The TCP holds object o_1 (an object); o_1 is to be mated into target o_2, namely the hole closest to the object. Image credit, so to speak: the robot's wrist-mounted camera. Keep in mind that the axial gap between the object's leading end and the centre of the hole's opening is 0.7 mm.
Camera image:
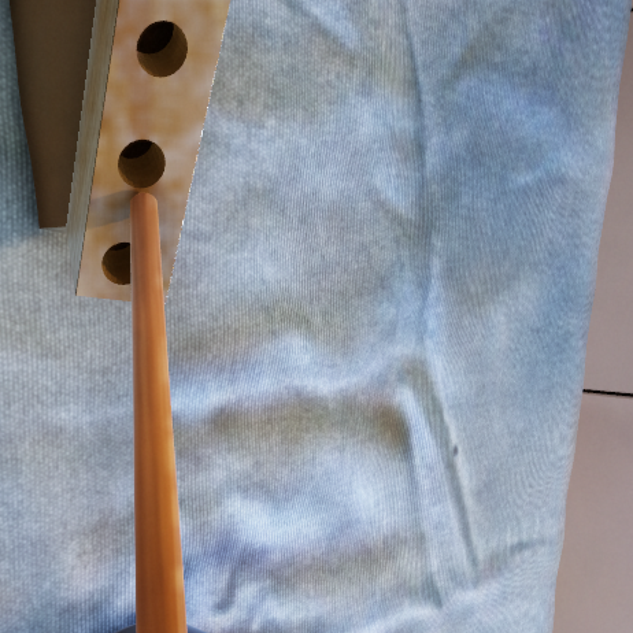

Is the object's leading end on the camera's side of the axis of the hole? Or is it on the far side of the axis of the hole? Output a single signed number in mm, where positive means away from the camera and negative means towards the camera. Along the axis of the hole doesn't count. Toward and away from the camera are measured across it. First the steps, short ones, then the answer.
Leading end at (143, 201), hole at (141, 164)
Gap along the axis ≈ 0.7 mm
Pushed straight in, it lands at (143, 199)
Its miss has a component of 33.6 px away from the camera
Scale that way ≈ 4.86 px/mm
Offset = 33.6 / 4.86 = 6.9 mm
Final answer: 6.9
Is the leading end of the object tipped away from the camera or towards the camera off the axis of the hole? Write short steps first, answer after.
Leading end at (143, 201)
50 mm back along its center line: (150, 377)
If it were straight, that would be at (178, 312)
The difference has a component of 57.6 px away from the camera
At about 5.21 px/mm, that's 57.6 / 5.21 = 11.1 mm
Its back end leans asin(11.1 / 50) = 13° that way, so its leading end points towards the camera
Final answer: Towards
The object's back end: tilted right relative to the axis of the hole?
No
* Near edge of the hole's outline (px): (134, 141)
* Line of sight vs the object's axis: 36 deg
